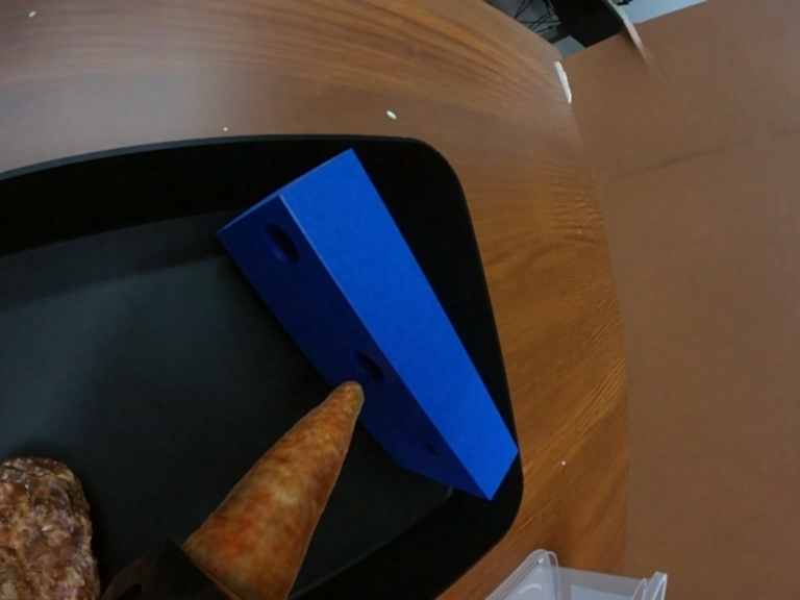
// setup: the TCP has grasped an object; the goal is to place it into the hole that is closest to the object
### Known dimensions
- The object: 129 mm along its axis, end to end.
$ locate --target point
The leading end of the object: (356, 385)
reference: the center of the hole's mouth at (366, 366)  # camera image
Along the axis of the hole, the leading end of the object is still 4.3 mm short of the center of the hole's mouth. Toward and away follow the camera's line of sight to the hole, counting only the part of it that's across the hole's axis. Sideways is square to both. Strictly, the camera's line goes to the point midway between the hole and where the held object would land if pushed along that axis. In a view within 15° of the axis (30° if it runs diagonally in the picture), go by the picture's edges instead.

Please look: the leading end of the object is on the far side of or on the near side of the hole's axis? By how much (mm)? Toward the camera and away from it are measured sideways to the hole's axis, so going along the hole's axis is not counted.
6.9 mm to the far side
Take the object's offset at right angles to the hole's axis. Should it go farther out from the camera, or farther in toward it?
Farther in toward the camera, 6.9 mm.
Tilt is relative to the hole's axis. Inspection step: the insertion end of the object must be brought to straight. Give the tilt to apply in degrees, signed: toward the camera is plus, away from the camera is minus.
27°
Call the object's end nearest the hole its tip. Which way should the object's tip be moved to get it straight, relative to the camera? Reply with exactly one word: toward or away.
toward
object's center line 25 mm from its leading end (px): (321, 440)
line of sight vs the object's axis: 45°
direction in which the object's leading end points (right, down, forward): [0.29, -0.43, 0.86]
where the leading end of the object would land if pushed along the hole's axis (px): (364, 375)
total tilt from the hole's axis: 27°
